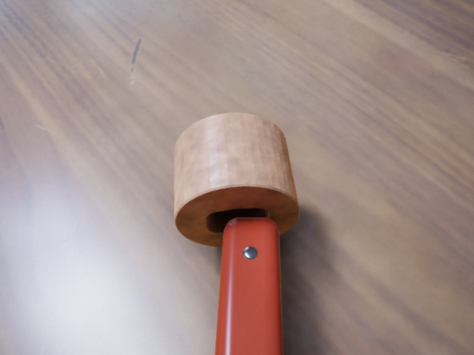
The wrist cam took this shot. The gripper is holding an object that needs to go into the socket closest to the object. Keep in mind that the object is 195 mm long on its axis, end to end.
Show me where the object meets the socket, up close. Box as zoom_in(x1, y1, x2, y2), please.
zoom_in(140, 135, 360, 355)
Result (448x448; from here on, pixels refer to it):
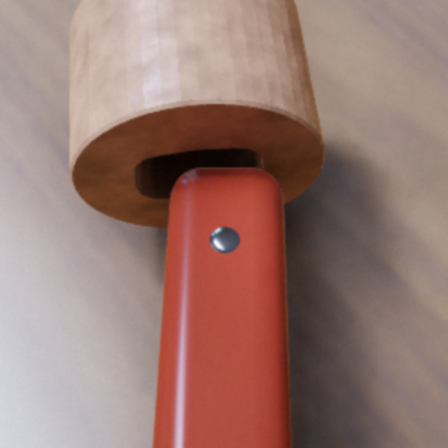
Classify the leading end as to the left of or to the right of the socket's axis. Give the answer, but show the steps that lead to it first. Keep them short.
Leading end at (227, 177), socket at (198, 173)
Gap along the axis ≈ 1.3 mm
Pushed straight in, it lands at (226, 169)
Its miss has a component of 28.2 px to the right
Scale that way ≈ 6.42 px/mm
Offset = 28.2 / 6.42 = 4.4 mm
Answer: right
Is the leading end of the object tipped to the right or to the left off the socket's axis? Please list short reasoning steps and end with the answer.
Leading end at (227, 177)
30 mm back along its center line: (223, 368)
If it were straight, that would be at (250, 374)
The difference has a component of 26.6 px to the left
At about 7.52 px/mm, that's 26.6 / 7.52 = 3.5 mm
Its rear end leans asin(3.5 / 30) = 7° that way, so its leading end points to the right
Answer: right
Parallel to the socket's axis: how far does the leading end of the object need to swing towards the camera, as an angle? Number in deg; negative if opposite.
5
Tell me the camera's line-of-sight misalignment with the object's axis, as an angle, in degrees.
57
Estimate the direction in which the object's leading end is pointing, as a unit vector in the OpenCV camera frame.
[0.04, -0.77, 0.64]
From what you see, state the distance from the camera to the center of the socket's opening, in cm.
13.0 cm
